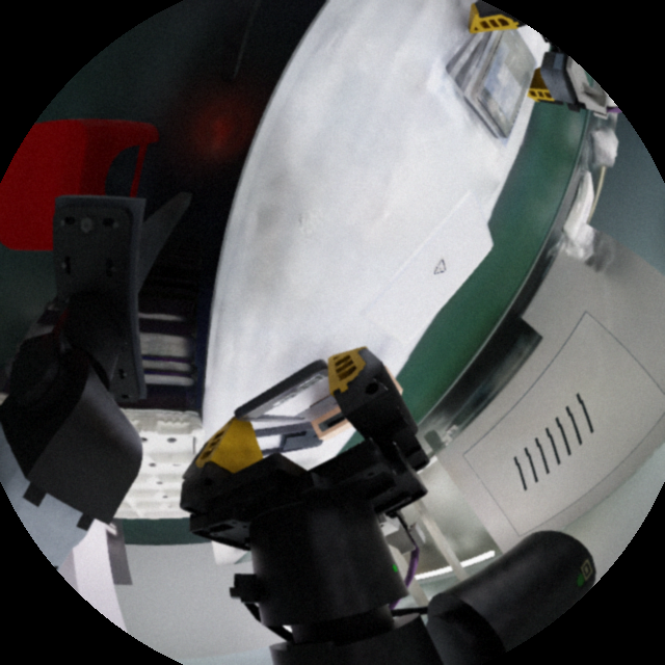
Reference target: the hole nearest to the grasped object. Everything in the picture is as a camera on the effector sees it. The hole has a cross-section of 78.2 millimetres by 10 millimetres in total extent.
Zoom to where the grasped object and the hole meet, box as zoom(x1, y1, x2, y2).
zoom(260, 280, 430, 450)
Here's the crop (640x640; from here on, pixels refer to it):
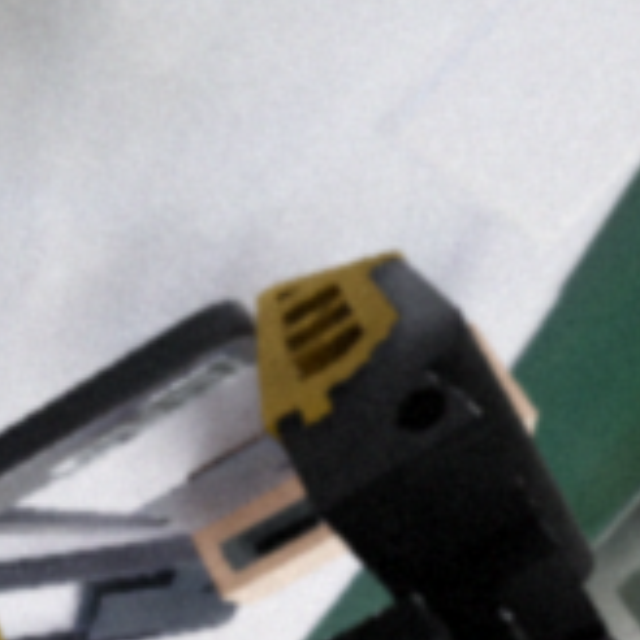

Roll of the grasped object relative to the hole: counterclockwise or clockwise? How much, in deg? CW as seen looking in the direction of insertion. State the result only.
Clockwise, 1°

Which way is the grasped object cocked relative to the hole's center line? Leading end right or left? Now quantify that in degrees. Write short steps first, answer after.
Leading end at [280, 473]
50 mm back along its center line: [237, 464]
If it were straight, that would be at [245, 440]
The difference has a component of 8.3 px left
At about 3.48 px/mm, that's 8.3 / 3.48 = 2.4 mm
Its rear end leans asin(2.4 / 50) = 3° that way, so its leading end points right
=> Right, 3°

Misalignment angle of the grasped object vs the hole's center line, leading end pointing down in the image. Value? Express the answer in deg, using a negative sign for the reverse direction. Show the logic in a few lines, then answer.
Leading end at [280, 473]
50 mm back along its center line: [237, 464]
If it were straight, that would be at [245, 440]
The difference has a component of 23.2 px down in the image
At about 3.46 px/mm, that's 23.2 / 3.46 = 6.7 mm
Its rear end leans asin(6.7 / 50) = 8° that way, so its leading end points up in the image
=> -8

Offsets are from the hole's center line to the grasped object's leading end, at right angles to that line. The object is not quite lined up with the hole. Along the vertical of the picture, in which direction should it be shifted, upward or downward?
Downward

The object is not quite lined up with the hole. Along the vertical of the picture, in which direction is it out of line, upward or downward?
Upward

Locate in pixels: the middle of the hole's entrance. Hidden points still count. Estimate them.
[345, 491]

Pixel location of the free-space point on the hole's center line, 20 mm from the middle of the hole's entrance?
[337, 481]

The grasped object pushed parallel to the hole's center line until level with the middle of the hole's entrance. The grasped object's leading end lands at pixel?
[283, 476]

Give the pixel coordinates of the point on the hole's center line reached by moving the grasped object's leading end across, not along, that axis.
[343, 488]
